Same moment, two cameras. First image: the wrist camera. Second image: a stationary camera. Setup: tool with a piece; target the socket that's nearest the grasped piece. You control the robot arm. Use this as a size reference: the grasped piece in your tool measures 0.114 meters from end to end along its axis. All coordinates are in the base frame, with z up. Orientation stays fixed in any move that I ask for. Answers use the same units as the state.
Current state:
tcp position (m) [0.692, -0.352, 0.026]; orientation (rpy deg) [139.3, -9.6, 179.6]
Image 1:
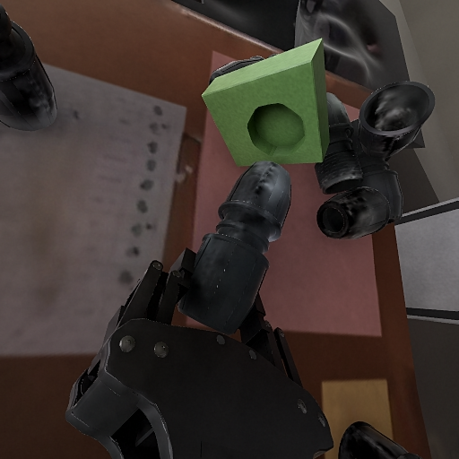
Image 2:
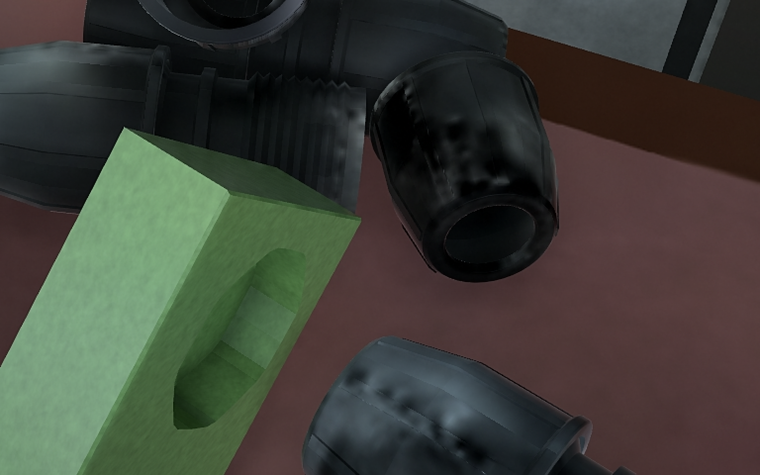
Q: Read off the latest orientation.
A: [139.3, -9.6, 179.6]
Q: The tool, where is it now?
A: [0.692, -0.352, 0.026]
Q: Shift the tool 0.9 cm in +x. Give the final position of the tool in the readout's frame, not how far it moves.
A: [0.701, -0.352, 0.026]
